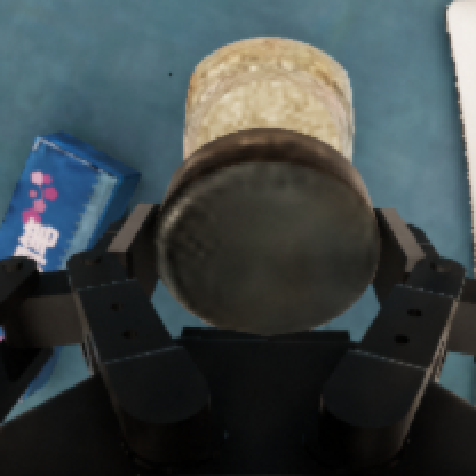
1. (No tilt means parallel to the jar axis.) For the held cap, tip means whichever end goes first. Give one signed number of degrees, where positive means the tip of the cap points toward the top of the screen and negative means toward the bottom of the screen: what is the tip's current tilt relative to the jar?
23
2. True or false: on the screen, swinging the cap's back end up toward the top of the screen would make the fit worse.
False
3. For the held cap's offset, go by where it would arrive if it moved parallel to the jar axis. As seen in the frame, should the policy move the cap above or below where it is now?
Above
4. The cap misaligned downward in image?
Yes
